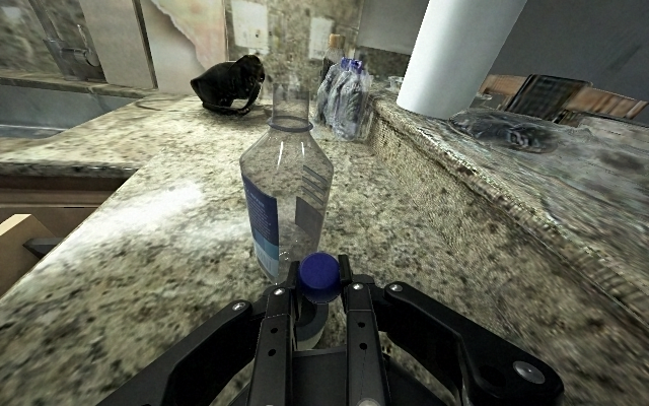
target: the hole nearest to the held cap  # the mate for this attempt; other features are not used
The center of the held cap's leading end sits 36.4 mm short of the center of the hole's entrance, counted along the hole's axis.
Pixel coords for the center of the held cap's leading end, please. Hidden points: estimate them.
[321, 283]

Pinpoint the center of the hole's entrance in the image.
[298, 305]

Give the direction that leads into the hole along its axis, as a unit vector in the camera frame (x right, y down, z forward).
[-0.14, 0.77, 0.62]

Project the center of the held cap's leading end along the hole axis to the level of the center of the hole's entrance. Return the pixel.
[316, 305]

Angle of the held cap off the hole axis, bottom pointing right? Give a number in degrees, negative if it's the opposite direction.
9

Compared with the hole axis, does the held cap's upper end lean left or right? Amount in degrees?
Left, 9 deg

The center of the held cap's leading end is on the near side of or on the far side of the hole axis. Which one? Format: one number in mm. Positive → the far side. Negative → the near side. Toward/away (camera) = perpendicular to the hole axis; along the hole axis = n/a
3

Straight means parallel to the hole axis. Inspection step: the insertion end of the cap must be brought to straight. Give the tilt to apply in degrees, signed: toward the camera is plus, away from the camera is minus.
8°

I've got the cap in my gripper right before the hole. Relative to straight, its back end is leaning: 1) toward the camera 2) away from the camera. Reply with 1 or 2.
1
